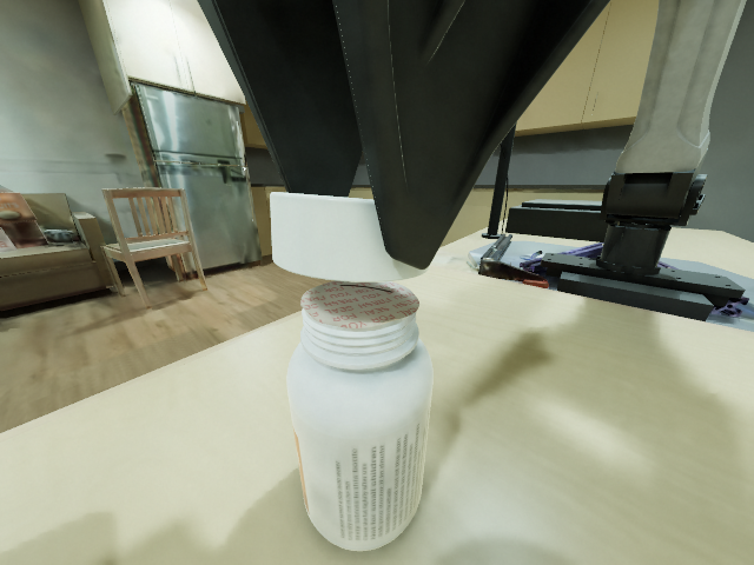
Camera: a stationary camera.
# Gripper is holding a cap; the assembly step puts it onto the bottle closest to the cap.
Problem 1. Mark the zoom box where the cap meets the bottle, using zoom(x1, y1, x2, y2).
zoom(170, 170, 440, 440)
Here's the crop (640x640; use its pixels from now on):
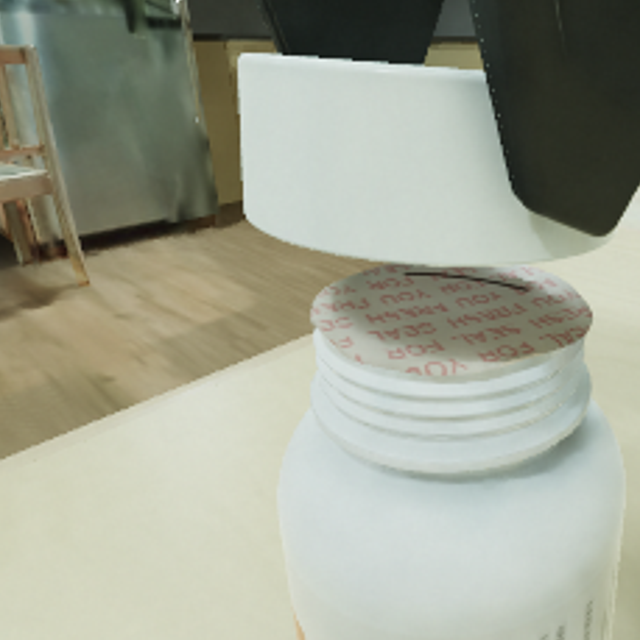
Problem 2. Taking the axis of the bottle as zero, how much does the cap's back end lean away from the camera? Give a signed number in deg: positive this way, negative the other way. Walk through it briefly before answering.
If it were straight, the cap would be seen about 75° from end-on
It's seen about 77° from end-on
Its back end leans 77 - 75 = 2° away from the camera, so its leading end points toward the camera
Final answer: 2
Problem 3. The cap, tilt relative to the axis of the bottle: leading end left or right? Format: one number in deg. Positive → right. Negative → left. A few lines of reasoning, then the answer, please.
Leading end at (436, 211)
10 mm back along its center line: (440, 129)
If it were straight, that would be at (434, 129)
The difference has a component of 6.2 px right
At about 8.45 px/mm, that's 6.2 / 8.45 = 0.7 mm
Its back end leans asin(0.7 / 10) = 4° that way, so its leading end points left
Final answer: -4
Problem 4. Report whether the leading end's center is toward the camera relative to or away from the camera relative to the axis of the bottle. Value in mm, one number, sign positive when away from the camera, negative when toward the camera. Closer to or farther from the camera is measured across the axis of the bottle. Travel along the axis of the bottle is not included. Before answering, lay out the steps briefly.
Leading end at (436, 211), bottle at (449, 302)
Gap along the axis ≈ 13.0 mm
Pushed straight on, it lands at (439, 305)
Its miss has a component of 3.2 px toward the camera
Scale that way ≈ 3.08 px/mm
Offset = 3.2 / 3.08 = 1.0 mm
Final answer: -1.0
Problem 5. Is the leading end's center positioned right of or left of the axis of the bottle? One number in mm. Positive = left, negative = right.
1.4
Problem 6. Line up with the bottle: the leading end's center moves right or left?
right
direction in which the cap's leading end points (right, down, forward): [-0.08, 0.95, 0.31]
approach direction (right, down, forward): [-0.01, 0.94, 0.35]
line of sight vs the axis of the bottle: 66°
